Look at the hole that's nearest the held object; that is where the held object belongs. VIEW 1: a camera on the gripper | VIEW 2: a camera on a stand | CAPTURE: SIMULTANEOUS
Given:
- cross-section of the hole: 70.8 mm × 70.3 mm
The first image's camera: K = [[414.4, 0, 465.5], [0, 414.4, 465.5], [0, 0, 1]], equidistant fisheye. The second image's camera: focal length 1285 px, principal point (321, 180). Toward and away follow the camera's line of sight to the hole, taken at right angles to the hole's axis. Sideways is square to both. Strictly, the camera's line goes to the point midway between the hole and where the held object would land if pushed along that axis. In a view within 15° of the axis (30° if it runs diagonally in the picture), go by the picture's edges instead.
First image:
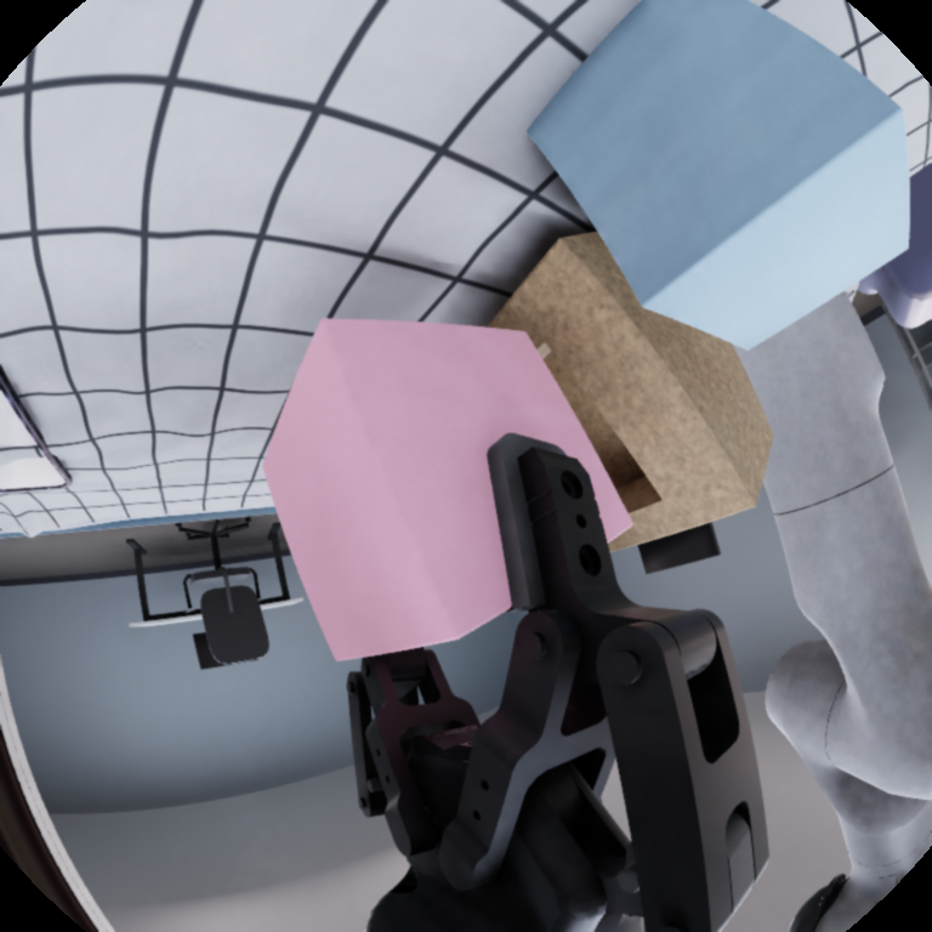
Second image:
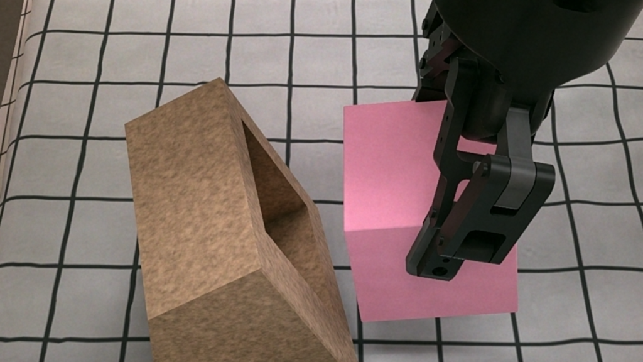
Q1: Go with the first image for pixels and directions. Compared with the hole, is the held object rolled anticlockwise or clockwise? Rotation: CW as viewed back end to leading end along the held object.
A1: anticlockwise
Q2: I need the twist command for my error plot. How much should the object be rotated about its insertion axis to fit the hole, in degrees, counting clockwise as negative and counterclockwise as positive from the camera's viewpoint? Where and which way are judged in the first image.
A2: -2°
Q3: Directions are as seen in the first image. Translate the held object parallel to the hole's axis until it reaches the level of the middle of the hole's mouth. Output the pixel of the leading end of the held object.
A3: (550, 435)
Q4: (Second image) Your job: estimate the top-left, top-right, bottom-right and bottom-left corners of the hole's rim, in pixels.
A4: (241, 117), (306, 205), (334, 317), (265, 231)
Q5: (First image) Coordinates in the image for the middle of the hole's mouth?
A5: (548, 458)
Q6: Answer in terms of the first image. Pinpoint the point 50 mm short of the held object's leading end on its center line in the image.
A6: (388, 506)
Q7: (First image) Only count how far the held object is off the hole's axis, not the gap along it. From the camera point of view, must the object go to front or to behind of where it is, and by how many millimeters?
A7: To behind, 9.2 mm
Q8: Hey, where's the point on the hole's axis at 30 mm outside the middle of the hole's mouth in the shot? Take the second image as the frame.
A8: (347, 189)
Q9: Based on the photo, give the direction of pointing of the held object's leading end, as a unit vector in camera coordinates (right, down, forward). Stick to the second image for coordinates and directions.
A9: [-0.99, 0.07, 0.11]
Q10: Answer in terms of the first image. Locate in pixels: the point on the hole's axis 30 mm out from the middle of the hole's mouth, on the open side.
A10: (504, 499)
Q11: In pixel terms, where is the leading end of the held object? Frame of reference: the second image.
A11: (352, 214)
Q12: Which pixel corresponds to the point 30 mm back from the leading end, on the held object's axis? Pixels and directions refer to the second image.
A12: (419, 210)
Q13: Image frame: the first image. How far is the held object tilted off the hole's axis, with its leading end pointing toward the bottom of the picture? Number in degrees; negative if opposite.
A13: 16
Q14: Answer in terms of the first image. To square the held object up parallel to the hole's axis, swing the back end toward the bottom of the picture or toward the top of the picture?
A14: down
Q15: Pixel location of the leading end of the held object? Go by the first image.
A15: (508, 472)
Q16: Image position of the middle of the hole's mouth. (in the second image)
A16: (287, 217)
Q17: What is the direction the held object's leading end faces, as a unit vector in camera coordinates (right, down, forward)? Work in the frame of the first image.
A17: [0.72, -0.17, 0.68]
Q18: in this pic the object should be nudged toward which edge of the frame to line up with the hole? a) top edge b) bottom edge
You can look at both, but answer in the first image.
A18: b
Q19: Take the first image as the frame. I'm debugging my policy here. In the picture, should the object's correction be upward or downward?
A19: Downward
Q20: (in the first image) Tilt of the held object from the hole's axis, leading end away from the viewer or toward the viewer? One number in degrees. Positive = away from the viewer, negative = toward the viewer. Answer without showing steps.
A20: 14
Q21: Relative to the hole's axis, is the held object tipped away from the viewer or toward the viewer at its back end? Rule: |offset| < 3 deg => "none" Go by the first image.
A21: toward
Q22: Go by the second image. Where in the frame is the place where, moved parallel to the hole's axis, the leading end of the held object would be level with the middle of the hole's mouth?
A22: (297, 240)
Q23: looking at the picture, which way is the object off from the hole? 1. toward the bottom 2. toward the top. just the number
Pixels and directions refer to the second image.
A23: 1
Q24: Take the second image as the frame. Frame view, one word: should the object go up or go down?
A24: up
